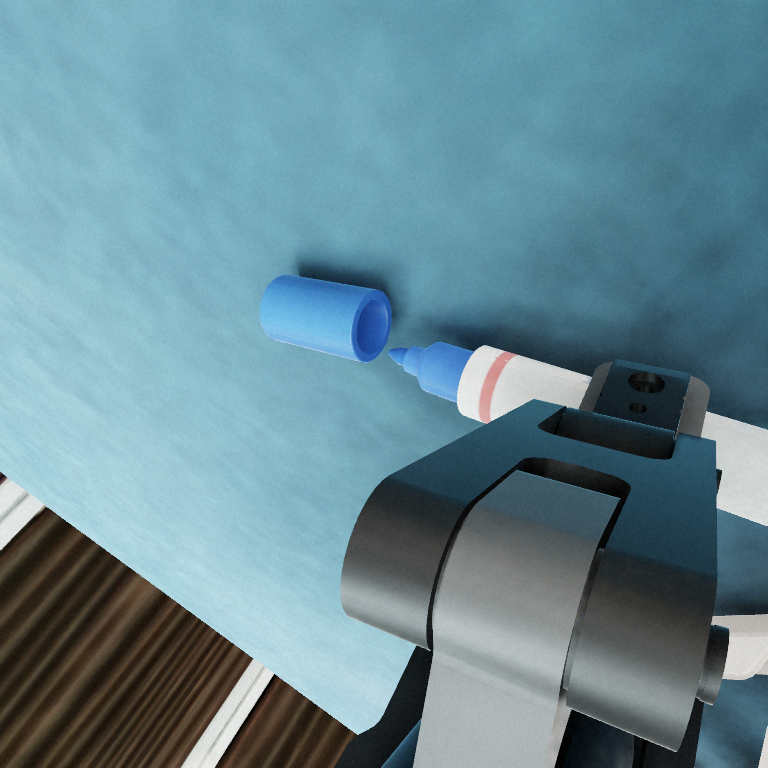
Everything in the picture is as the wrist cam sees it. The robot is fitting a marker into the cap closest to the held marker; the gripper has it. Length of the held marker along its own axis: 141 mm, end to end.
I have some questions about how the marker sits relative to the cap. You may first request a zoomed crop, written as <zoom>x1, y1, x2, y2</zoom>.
<zoom>320, 260, 510, 450</zoom>
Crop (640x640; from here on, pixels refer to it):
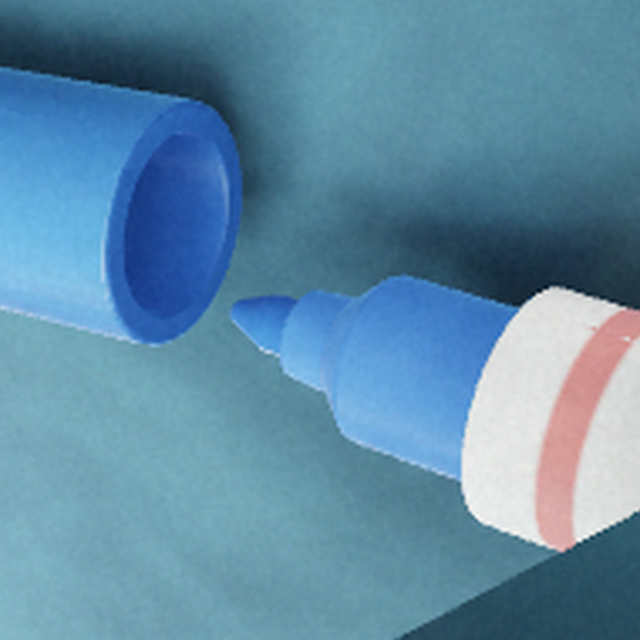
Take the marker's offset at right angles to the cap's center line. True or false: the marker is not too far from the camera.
False
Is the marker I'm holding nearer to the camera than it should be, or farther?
It's farther than it should be.
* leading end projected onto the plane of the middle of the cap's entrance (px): [207, 303]
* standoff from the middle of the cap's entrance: 2.5 mm
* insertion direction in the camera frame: [-0.84, -0.22, 0.50]
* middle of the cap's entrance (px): [178, 224]
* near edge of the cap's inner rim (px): [129, 212]
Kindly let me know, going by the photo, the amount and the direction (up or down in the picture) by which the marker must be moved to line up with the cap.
Up, 5.5 mm
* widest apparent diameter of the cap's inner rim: 184 px
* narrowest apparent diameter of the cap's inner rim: 97 px
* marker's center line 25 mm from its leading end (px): [515, 403]
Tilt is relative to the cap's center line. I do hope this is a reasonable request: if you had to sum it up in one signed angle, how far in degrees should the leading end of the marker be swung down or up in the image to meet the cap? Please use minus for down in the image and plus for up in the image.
-4.6°
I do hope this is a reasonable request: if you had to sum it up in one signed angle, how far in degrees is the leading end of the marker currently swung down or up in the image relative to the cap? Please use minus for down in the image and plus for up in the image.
+4.6°
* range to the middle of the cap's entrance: 17.4 cm
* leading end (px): [234, 310]
